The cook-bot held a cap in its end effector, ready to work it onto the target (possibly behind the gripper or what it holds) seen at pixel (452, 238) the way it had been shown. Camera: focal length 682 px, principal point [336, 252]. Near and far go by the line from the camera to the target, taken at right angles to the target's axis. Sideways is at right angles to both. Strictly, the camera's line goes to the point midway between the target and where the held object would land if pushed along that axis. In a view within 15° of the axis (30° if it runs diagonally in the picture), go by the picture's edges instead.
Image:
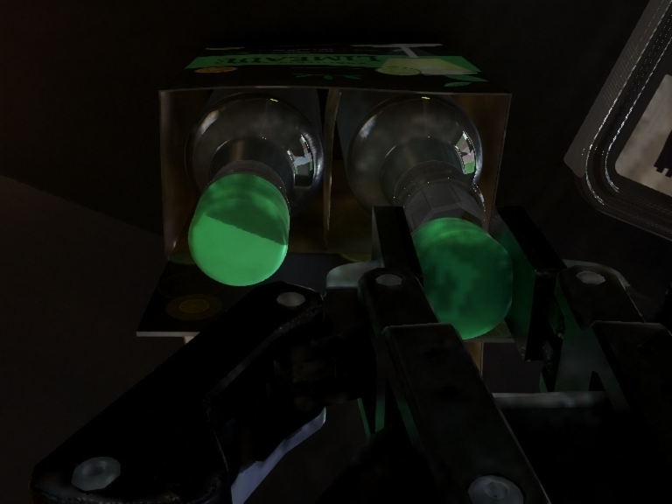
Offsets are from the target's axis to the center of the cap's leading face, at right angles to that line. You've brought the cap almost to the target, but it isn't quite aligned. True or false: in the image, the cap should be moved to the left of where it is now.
False
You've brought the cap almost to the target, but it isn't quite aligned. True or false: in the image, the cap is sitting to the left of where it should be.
True
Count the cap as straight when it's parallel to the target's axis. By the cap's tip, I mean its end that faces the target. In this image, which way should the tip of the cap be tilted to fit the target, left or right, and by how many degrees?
Right, 5 degrees
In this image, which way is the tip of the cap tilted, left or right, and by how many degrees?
Left, 5 degrees
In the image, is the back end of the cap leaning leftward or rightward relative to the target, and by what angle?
Rightward, 5°
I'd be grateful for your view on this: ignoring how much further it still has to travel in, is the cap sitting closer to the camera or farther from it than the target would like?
farther
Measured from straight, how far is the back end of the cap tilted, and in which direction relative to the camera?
10°, toward the camera
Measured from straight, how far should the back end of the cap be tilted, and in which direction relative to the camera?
10°, away from the camera
